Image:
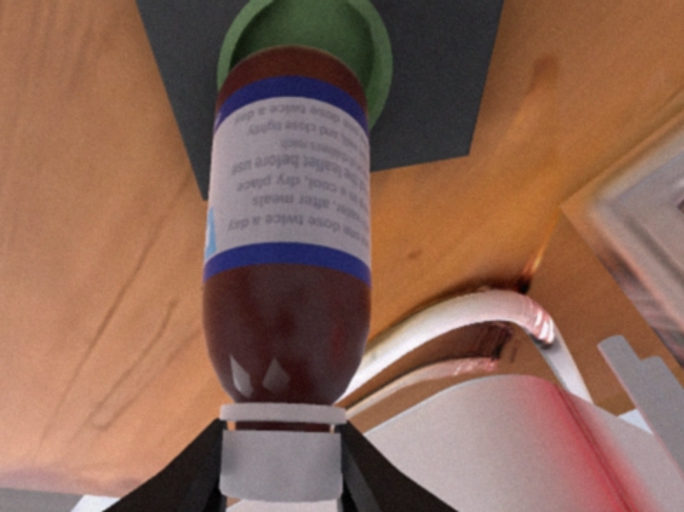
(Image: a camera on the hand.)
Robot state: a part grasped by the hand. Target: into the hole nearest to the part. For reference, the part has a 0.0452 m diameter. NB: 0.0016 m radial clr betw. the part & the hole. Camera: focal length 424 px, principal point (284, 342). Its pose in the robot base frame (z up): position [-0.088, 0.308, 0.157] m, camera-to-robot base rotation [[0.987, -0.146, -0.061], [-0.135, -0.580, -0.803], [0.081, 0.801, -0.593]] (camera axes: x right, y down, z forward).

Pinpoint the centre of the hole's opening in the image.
(305, 87)

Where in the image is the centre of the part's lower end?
(292, 104)

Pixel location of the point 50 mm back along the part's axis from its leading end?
(287, 258)

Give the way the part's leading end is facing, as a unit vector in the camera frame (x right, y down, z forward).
[0.03, -0.98, 0.22]

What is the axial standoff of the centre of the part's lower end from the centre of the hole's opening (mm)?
10.5 mm

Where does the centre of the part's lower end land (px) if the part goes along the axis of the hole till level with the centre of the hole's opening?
(289, 89)

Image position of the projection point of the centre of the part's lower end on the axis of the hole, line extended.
(308, 102)

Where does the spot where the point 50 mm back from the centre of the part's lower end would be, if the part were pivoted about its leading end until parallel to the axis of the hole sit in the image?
(312, 205)

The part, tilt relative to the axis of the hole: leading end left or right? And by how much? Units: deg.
Right, 12°

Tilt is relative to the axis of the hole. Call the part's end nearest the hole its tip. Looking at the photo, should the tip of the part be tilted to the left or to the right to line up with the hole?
To the left.

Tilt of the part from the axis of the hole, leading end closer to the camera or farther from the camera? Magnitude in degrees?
Closer, 22°

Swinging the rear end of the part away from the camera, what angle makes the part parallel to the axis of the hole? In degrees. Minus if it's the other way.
-22

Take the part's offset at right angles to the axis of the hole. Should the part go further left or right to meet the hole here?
right

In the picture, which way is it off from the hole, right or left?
left

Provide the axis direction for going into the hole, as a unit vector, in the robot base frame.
[0.00, 0.00, -1.00]

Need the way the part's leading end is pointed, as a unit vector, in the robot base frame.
[0.16, 0.39, -0.91]

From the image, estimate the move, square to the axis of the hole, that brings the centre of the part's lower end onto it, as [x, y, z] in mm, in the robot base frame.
[5.1, -0.3, 0.0]
